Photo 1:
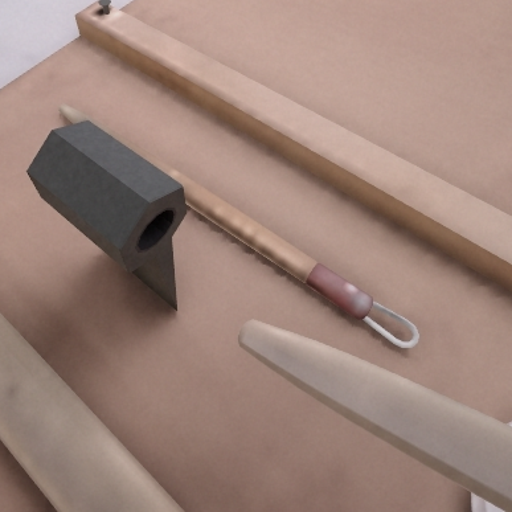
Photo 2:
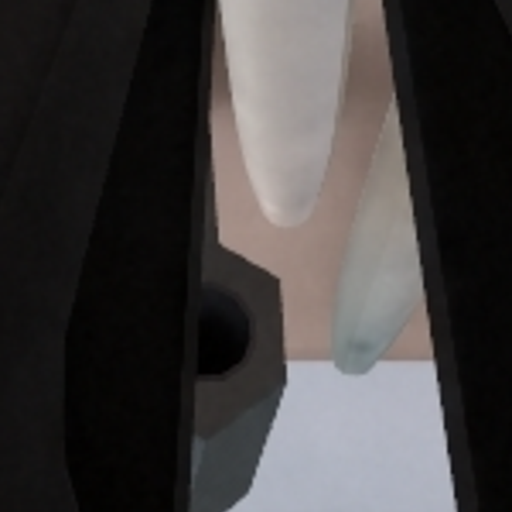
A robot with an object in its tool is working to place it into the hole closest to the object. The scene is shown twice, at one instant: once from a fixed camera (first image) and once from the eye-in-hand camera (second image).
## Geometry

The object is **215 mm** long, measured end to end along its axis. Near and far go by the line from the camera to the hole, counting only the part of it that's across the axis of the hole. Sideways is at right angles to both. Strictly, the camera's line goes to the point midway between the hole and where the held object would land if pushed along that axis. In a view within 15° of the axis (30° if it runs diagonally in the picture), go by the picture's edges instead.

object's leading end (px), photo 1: (242, 330)
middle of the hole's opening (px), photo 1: (156, 229)
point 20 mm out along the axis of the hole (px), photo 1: (211, 272)
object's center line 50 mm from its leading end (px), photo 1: (474, 449)
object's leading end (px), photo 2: (287, 207)
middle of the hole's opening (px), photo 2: (204, 329)
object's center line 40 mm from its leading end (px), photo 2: (285, 63)
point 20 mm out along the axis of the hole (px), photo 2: (221, 261)
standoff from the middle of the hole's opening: 35.4 mm
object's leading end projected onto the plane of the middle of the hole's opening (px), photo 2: (250, 333)
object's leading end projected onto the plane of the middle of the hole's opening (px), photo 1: (138, 246)
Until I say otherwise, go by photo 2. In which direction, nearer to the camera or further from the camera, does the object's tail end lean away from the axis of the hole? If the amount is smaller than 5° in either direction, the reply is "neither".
nearer
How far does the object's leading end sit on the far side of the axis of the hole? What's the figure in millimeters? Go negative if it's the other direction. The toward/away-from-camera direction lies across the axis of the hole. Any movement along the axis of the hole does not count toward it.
+1.6
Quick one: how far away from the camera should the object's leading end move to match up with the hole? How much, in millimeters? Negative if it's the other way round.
-1.6
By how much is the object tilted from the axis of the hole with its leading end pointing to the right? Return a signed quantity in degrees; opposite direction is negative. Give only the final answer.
+8
